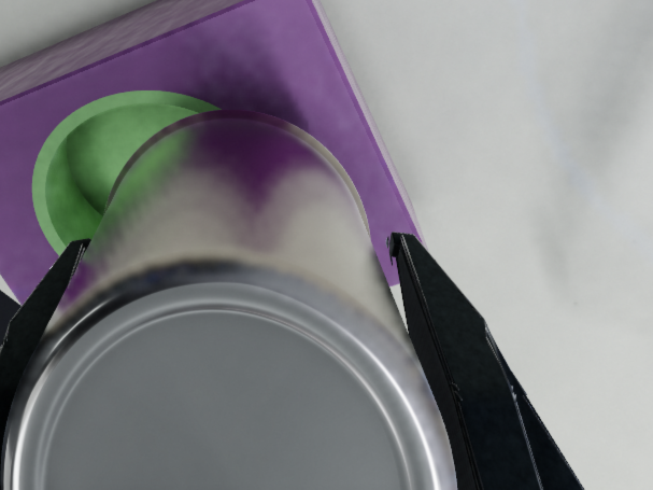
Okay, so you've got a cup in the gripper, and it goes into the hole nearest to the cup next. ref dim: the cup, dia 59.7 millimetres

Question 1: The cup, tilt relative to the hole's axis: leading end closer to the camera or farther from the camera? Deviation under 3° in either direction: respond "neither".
farther
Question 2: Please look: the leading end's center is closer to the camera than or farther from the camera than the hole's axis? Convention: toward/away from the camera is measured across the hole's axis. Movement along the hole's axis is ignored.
closer
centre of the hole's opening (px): (157,204)
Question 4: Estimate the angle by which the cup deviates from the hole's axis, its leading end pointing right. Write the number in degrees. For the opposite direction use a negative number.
2
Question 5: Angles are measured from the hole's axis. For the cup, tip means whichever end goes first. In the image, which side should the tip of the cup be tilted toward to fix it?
Left
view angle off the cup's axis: 18°
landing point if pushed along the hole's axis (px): (235,177)
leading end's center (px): (233,245)
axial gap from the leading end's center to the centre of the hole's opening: 24 mm
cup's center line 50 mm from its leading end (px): (227,360)
